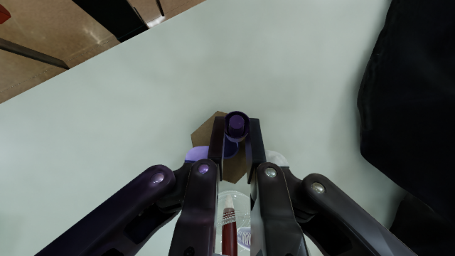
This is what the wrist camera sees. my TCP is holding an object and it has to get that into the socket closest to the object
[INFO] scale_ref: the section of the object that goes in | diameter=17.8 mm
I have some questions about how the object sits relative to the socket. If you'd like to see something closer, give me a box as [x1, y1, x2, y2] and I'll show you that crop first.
[170, 80, 270, 180]
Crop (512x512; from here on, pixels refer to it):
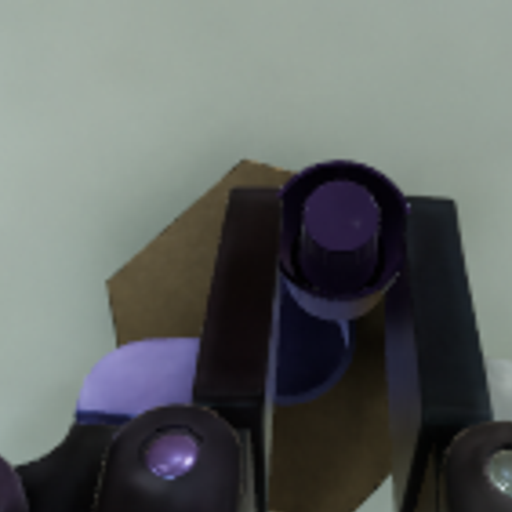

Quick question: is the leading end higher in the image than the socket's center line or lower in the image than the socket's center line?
Higher

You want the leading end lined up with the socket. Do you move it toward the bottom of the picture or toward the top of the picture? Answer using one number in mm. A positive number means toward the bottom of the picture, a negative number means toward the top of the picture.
9.3

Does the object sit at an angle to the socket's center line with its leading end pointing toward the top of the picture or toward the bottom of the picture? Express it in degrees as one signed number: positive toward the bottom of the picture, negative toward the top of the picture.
0.6

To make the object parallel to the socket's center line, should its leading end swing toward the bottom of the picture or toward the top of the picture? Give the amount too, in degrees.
Up, 0.6°
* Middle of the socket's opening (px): (285, 333)
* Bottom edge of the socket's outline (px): (285, 396)
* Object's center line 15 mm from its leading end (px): (338, 245)
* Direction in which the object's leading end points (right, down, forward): [0.04, 0.27, 0.96]

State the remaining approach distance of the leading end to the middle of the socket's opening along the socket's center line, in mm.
Hard to tell from nearly end-on: probably 0 to 11 mm. A side view would help.
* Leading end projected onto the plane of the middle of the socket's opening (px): (336, 273)
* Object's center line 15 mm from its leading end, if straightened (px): (337, 246)
